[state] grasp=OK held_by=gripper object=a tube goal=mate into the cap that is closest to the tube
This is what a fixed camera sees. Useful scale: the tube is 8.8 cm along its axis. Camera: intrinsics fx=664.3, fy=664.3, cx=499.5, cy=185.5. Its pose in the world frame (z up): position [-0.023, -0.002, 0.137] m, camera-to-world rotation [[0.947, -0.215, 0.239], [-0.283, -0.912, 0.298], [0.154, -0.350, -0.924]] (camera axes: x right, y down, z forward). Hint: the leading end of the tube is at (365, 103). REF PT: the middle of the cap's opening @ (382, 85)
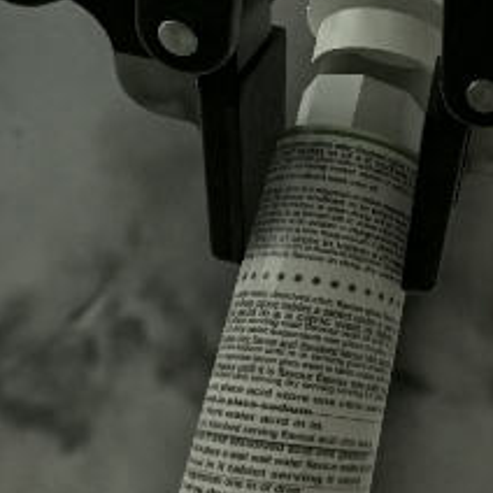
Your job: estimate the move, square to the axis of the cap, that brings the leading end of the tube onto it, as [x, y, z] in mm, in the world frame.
[2.4, -1.0, -0.6]

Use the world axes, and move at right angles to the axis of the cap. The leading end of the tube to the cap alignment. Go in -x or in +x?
+x

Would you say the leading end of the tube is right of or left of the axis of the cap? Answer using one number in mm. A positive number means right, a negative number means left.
-3

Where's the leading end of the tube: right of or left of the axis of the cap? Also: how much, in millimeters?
3 mm left

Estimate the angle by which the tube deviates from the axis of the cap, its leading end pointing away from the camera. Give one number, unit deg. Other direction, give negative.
+1
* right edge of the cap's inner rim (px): (443, 99)
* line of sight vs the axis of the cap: 64 degrees
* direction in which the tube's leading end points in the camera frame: [0.13, -0.93, 0.35]
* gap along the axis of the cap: 5 mm
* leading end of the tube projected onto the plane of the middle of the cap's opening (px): (369, 81)
